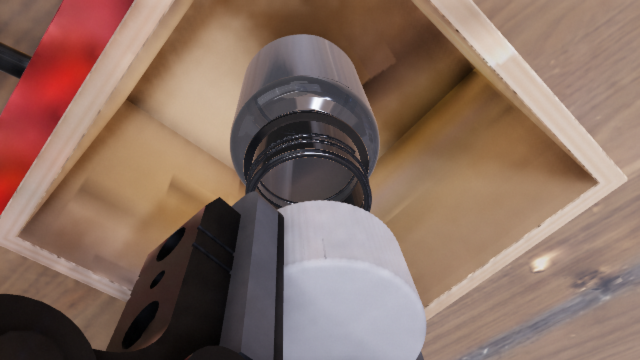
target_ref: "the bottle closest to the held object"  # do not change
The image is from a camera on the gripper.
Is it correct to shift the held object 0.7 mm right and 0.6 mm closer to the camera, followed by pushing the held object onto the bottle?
Not yet. That move goes the wrong way. Swing the held object's rear end 5 deg farther from the camera, pivoting on its leading end. Move the held object 0.7 mm left and 0.6 mm closer to the camera. Then push it straight on.

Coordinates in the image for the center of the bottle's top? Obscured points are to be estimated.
(309, 206)

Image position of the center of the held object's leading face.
(316, 274)

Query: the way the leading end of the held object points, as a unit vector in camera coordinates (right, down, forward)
[-0.09, -0.47, 0.88]

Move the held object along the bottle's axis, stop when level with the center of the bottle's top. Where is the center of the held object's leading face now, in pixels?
(311, 208)

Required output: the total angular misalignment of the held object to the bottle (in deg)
5
